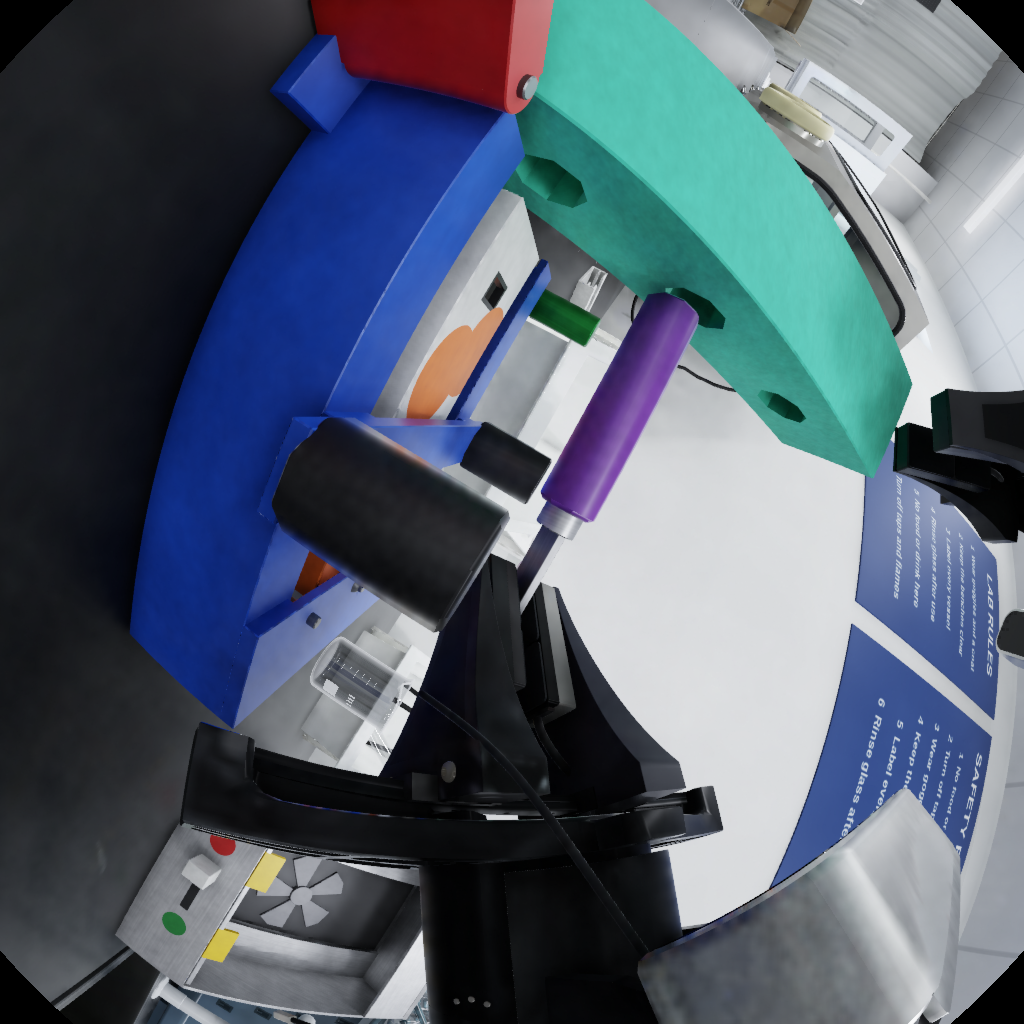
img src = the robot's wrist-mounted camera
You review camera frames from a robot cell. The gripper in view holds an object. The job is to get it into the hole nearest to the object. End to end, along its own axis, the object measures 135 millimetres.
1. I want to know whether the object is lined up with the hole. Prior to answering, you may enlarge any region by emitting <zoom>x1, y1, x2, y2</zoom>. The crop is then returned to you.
<zoom>520, 220, 810, 510</zoom>
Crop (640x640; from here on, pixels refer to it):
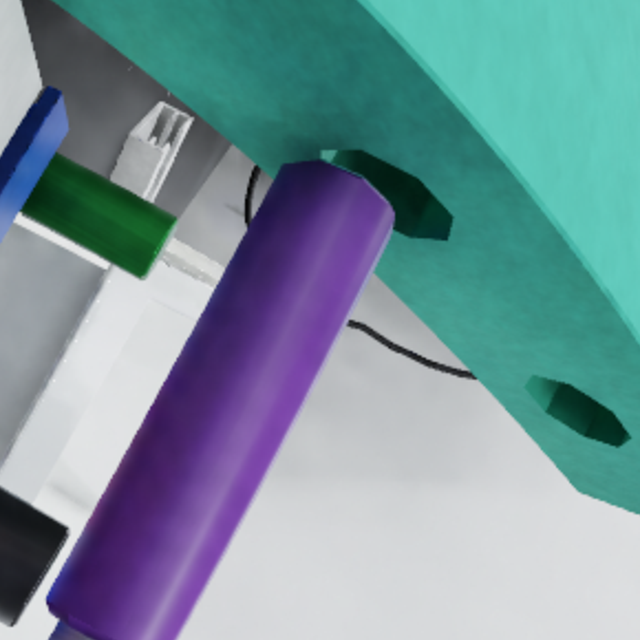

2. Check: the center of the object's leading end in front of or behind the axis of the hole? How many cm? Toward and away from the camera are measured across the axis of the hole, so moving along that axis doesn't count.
Behind, 0.2 cm

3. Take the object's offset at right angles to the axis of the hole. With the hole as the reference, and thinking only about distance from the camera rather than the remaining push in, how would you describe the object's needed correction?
Closer to the camera

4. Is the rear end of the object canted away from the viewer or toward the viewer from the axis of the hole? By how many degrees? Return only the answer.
Toward, 3.4°

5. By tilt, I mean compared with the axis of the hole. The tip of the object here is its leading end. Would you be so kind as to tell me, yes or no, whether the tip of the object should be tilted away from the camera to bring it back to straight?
No

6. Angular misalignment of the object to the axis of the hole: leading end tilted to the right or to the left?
Left

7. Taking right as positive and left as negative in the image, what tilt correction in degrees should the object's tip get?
2.2°
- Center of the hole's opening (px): (385, 195)
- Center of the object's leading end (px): (342, 191)
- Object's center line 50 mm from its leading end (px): (189, 478)
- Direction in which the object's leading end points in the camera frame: [0.48, -0.87, -0.10]
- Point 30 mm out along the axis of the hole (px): (291, 361)
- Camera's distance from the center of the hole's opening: 15.8 cm
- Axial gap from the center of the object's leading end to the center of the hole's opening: 0.2 cm
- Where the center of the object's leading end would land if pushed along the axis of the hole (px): (349, 179)
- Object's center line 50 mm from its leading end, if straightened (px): (177, 474)
